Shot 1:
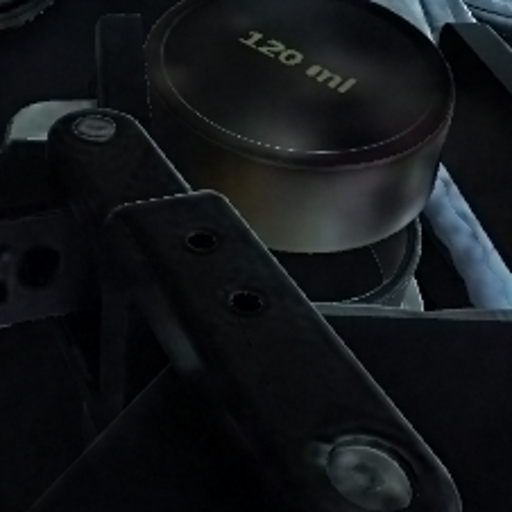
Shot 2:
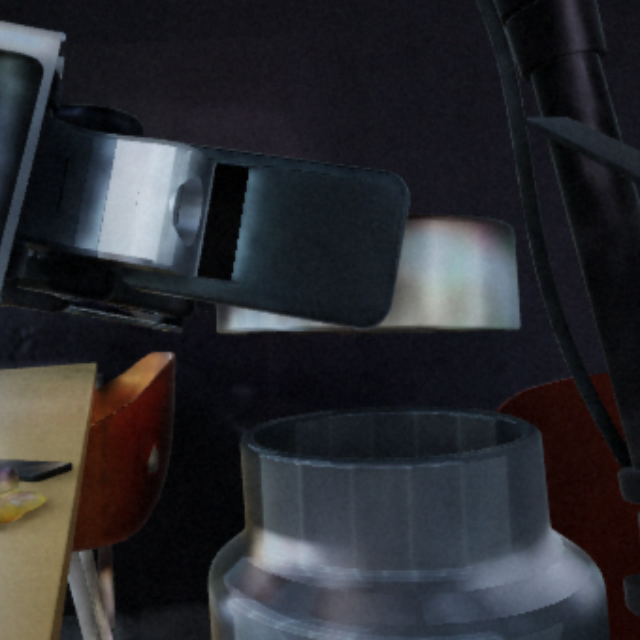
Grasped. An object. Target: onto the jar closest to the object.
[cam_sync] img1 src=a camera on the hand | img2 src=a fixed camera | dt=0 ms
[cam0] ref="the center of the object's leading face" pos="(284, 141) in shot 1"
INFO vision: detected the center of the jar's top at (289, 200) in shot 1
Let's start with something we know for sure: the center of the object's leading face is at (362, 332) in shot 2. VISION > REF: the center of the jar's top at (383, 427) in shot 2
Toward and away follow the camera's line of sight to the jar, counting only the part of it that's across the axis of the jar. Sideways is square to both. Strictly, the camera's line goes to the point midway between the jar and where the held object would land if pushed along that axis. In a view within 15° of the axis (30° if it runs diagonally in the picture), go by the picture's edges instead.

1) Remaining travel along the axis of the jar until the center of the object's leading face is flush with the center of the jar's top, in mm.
15 mm

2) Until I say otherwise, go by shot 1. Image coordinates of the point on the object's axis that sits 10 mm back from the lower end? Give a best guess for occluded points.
(291, 93)

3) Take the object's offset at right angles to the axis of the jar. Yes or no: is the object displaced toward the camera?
Yes

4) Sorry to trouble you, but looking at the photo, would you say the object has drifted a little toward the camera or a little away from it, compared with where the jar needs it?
toward

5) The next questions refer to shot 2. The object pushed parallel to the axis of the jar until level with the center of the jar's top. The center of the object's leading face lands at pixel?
(370, 423)

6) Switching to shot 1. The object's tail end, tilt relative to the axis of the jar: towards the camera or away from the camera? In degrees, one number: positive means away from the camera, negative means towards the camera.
+1

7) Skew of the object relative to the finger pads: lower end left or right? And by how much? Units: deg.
1° left

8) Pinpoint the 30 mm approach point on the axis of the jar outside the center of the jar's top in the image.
(328, 65)

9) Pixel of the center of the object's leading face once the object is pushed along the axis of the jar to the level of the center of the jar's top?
(266, 206)

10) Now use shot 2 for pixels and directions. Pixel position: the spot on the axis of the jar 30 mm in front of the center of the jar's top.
(367, 240)

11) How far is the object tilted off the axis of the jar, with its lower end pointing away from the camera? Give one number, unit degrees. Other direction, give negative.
-4

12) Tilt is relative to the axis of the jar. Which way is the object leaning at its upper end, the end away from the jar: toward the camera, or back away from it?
Back away from it

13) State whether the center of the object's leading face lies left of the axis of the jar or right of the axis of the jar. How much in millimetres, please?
2 mm left

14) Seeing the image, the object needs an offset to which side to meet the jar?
The right
